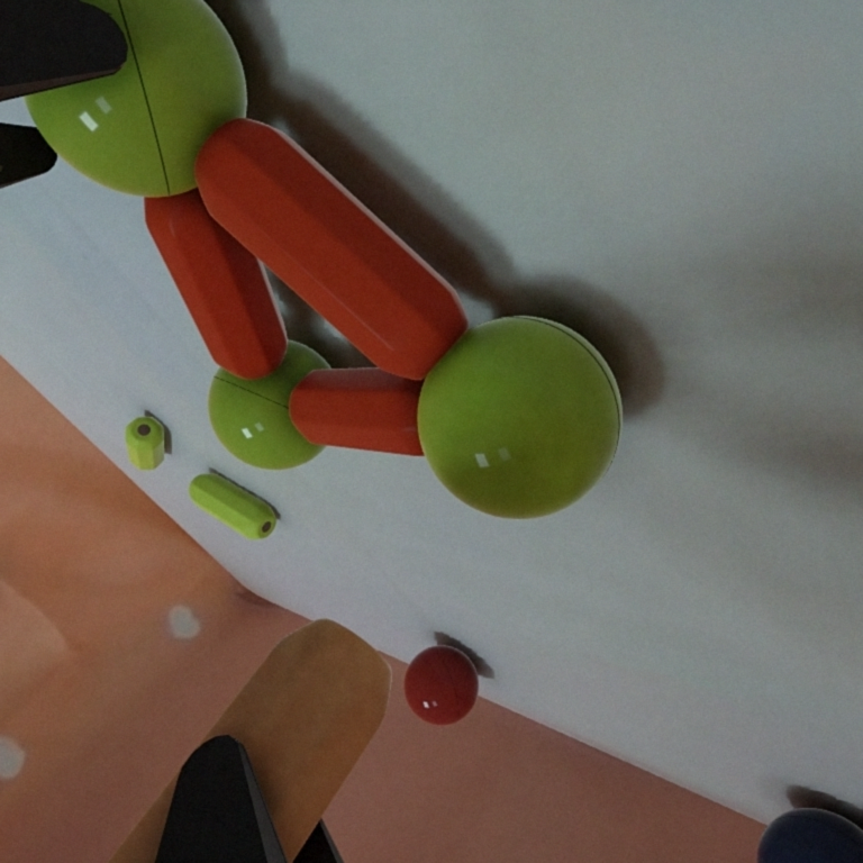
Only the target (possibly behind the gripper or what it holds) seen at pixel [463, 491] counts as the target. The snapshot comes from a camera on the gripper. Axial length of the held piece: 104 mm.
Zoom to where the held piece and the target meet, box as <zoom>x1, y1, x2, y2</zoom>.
<zoom>220, 370, 600, 750</zoom>
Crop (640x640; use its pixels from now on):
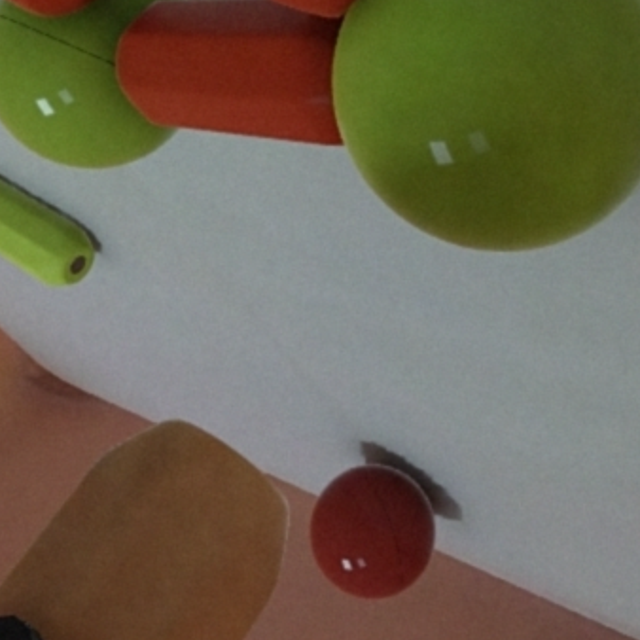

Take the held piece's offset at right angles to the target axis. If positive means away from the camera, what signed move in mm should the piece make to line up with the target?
-2 mm

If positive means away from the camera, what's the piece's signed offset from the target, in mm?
+2 mm

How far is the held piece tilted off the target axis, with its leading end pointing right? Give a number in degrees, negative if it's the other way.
-1

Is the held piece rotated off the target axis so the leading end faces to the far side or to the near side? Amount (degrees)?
far side, 1 degree

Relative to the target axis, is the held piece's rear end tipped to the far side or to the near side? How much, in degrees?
near side, 1 degree
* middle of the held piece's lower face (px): (395, 229)
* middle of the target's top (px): (409, 204)
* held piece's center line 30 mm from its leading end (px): (205, 498)
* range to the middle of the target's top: 10.9 cm
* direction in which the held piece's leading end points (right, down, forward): [0.54, -0.69, 0.48]
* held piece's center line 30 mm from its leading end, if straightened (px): (198, 494)
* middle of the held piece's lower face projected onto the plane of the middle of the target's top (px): (408, 212)
